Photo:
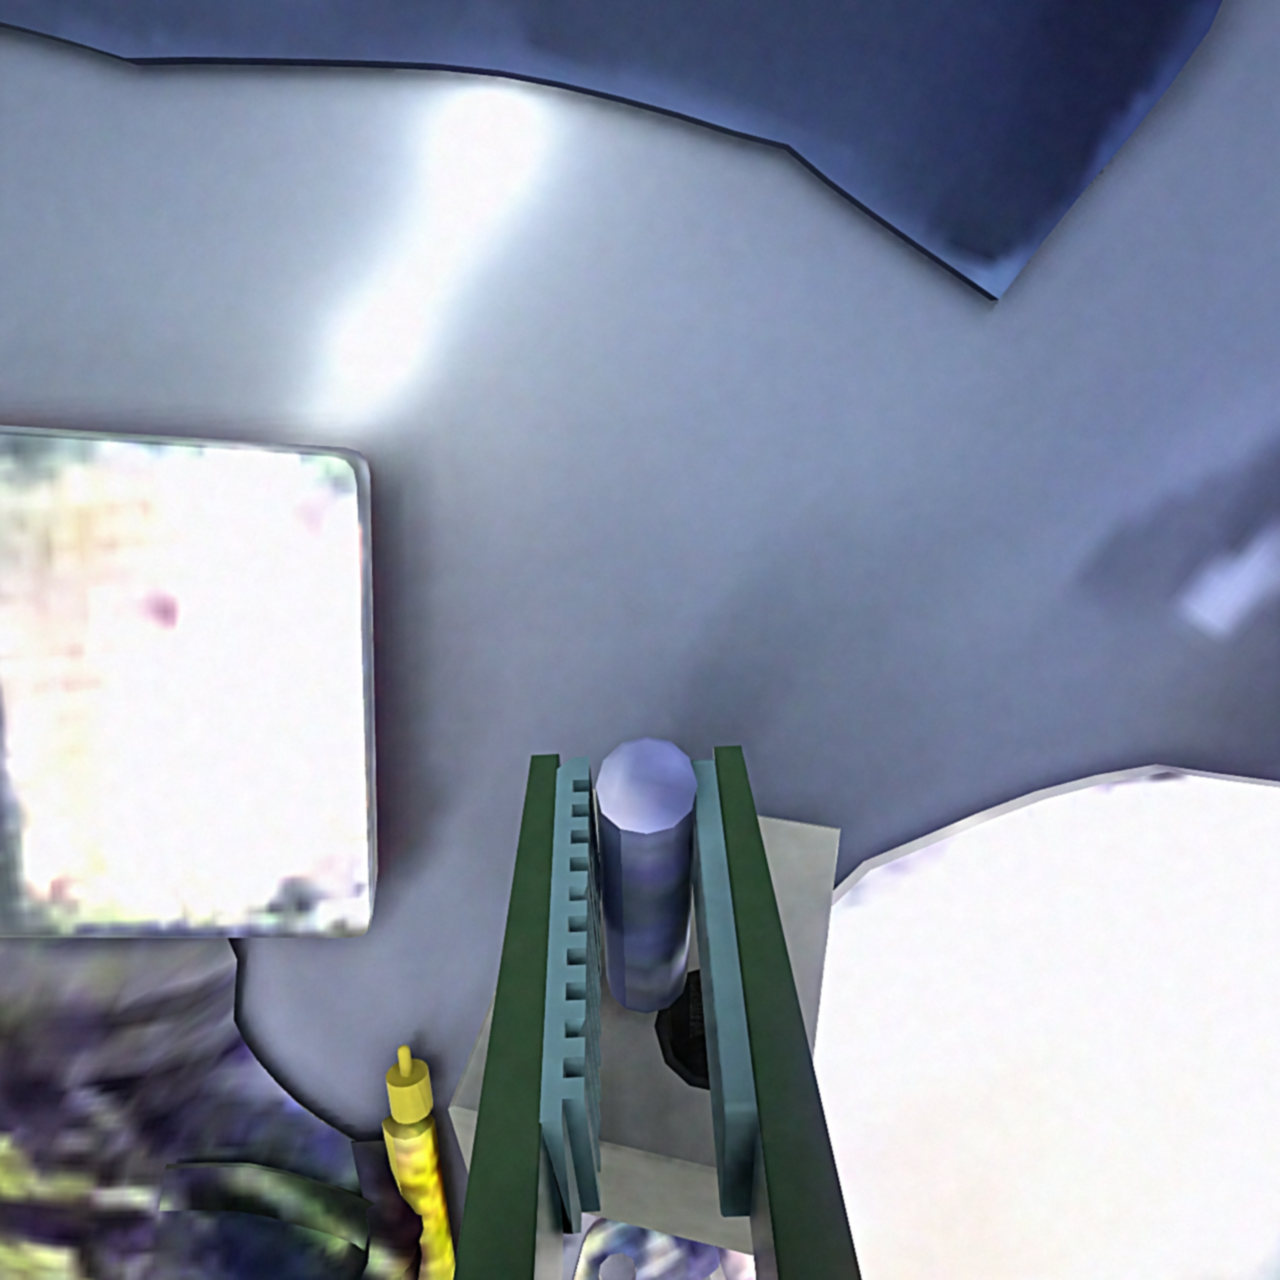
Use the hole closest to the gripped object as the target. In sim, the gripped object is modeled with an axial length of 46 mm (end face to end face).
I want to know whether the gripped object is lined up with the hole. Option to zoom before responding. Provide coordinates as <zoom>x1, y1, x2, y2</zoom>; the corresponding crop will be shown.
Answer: <zoom>450, 710, 860, 1120</zoom>
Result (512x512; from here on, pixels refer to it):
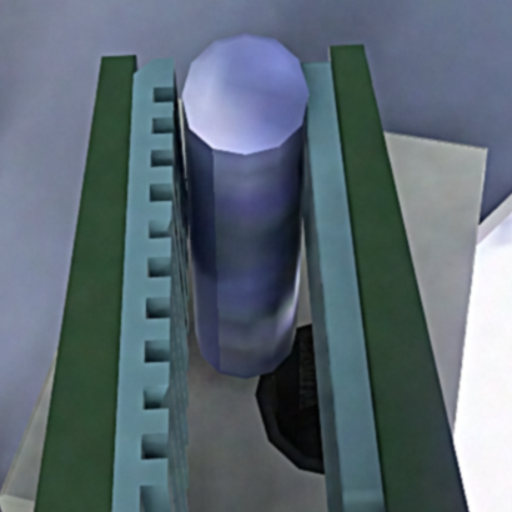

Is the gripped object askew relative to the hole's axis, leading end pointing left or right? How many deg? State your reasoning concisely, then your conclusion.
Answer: Leading end at x=246, y=333
30 mm back along its center line: x=243, y=182
If it were straight, that would be at x=238, y=171
The difference has a component of 5.7 px right
At about 9.53 px/mm, that's 5.7 / 9.53 = 0.6 mm
Its rear end leans asin(0.6 / 30) = 1° that way, so its leading end points left
Answer: 1 degree left

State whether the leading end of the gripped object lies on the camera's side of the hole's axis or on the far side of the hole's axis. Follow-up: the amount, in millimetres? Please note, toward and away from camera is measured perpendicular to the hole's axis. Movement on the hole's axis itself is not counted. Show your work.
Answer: Leading end at x=246, y=333, hole at x=335, y=394
Gap along the axis ≈ 14.4 mm
Pushed straight in, it lands at x=249, y=397
Its miss has a component of 3.4 px towards the camera
Scale that way ≈ 7.28 px/mm
Offset = 3.4 / 7.28 = 0.5 mm
Answer: 0.5 mm to the camera's side
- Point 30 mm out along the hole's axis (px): x=339, y=250
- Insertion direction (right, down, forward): [0.03, 0.78, 0.63]
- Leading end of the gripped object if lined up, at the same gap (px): x=336, y=330
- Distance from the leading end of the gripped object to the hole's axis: 10.9 mm
